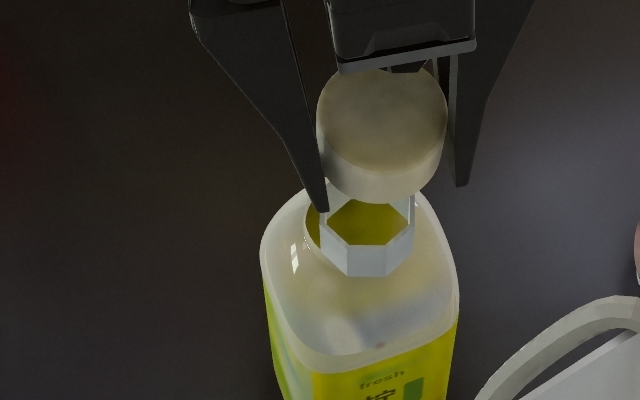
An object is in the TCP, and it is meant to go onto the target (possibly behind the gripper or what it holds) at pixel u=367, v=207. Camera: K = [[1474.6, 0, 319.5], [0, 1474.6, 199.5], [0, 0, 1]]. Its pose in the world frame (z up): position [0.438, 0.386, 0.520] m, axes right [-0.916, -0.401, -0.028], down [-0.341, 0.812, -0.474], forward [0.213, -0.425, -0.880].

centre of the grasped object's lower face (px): (379, 144)
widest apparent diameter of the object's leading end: 126 px
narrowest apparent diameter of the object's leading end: 116 px
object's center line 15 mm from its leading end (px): (381, 121)
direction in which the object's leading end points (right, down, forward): [0.00, 0.36, 0.93]
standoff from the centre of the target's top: 24.4 mm
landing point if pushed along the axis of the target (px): (378, 188)
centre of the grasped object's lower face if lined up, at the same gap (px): (367, 163)
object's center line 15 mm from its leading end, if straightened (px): (379, 115)
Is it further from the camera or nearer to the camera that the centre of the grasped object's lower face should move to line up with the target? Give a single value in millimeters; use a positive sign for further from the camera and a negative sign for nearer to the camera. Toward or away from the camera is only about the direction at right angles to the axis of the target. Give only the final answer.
-6.0
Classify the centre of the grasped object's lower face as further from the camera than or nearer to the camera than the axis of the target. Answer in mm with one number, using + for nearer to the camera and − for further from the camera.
-6.0
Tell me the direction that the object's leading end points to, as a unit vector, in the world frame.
[0.07, -0.10, -0.99]
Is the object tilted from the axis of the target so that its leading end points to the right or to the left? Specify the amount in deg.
2 degrees left
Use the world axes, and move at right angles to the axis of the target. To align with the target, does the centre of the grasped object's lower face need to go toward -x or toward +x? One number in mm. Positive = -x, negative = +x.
-0.7
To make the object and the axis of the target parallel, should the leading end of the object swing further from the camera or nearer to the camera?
nearer
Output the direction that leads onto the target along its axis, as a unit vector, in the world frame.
[0.00, 0.00, -1.00]
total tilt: 7 degrees
